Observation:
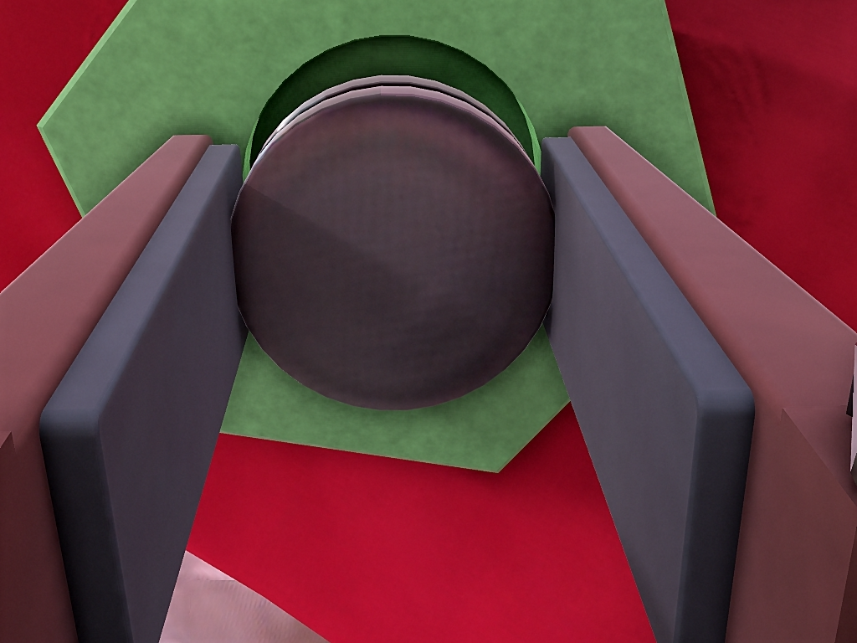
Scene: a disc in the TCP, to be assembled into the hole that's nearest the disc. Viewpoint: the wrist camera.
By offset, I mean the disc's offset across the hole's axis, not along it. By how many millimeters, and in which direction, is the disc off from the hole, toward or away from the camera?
2 mm away from the camera

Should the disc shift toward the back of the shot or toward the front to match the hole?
Toward the front
